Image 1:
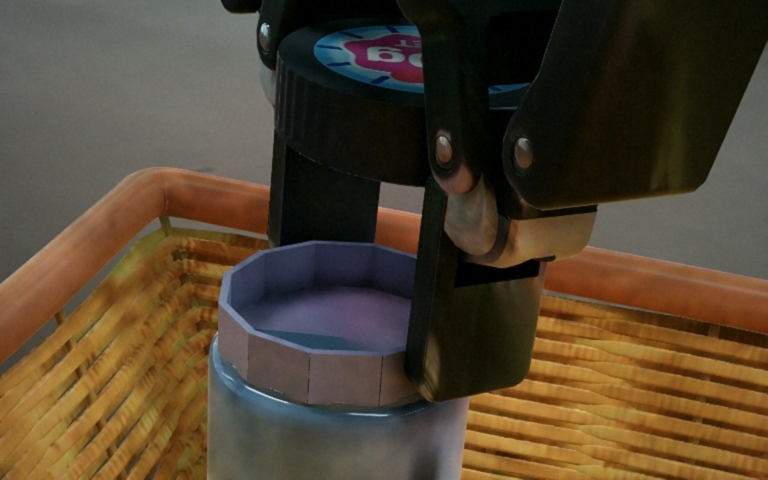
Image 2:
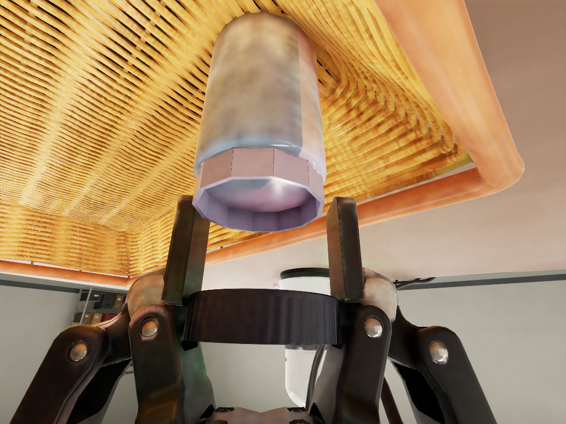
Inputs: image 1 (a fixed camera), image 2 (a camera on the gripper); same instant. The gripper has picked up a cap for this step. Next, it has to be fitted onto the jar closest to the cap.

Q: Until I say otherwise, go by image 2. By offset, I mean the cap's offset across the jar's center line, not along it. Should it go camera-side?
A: Yes.
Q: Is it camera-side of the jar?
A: No.
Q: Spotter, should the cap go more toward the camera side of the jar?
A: Yes
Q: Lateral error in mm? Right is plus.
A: 3.1 mm
